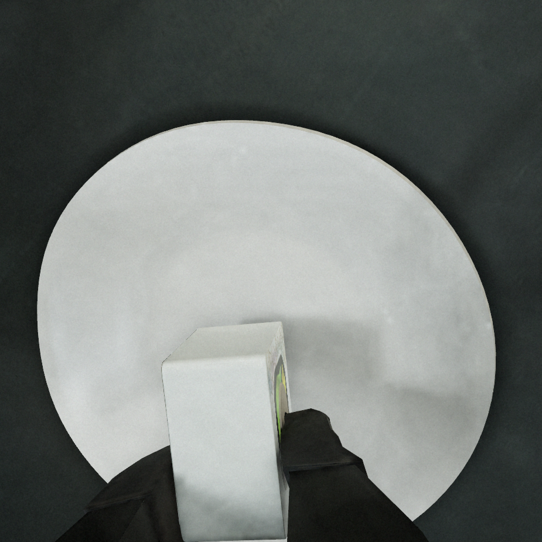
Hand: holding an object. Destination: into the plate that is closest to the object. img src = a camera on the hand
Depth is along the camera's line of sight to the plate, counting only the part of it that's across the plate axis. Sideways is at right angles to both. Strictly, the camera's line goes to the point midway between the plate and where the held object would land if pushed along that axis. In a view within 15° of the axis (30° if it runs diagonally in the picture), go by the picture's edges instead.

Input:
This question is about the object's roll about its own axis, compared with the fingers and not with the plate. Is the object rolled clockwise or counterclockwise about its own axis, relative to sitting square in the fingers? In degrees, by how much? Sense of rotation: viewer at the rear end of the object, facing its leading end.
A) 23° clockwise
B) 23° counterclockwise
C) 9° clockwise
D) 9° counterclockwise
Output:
C

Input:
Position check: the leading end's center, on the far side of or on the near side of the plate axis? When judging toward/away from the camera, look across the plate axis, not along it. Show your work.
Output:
Leading end at [248, 396], plate at [244, 356]
Gap along the axis ≈ 5.3 mm
Pushed straight in, it lands at [253, 386]
Its miss has a component of 22.1 px to the far side
Scale that way ≈ 3.4 px/mm
Offset = 22.1 / 3.4 = 6.5 mm
Final answer: Far side

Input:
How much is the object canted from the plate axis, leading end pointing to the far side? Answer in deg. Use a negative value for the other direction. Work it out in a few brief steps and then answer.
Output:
If it were straight, the object would be seen about 30° from end-on
It's seen about 19° from end-on
Its rear end leans 30 - 19 = 11° to the near side, so its leading end points to the far side
Final answer: 11

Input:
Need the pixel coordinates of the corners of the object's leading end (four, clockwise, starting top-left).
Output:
[199, 326], [281, 320], [297, 465], [215, 469]

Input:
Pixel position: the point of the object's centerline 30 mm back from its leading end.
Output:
[228, 440]

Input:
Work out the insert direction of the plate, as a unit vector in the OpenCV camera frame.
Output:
[0.24, -0.24, 0.94]

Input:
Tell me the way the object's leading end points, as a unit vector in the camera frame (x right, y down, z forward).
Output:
[0.15, -0.07, 0.99]
